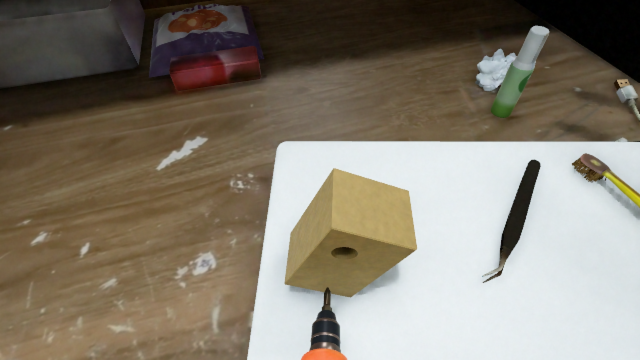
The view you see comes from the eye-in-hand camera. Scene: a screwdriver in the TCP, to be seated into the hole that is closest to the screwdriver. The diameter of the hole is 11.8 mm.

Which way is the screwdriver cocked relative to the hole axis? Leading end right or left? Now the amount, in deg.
0°
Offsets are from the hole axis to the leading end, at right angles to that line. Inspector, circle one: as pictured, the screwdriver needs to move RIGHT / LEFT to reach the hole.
Right
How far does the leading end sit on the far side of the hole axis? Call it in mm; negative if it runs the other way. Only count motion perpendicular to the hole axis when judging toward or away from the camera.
6.7
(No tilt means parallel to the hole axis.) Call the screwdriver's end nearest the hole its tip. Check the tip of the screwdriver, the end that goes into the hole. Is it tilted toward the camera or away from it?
Away from it
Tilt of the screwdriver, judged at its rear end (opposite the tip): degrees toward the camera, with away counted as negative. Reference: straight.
16°
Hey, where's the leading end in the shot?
[327, 287]
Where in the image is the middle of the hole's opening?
[344, 253]
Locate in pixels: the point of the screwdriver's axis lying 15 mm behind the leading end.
[326, 319]
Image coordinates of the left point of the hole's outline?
[331, 252]
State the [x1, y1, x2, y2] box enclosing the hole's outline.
[331, 247, 357, 259]
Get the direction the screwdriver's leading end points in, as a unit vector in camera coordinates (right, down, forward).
[0.05, -0.57, 0.82]
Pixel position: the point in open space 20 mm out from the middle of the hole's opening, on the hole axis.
[344, 298]
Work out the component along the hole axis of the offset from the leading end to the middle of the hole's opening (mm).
13.2
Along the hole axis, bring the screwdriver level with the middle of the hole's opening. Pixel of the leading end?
[328, 259]
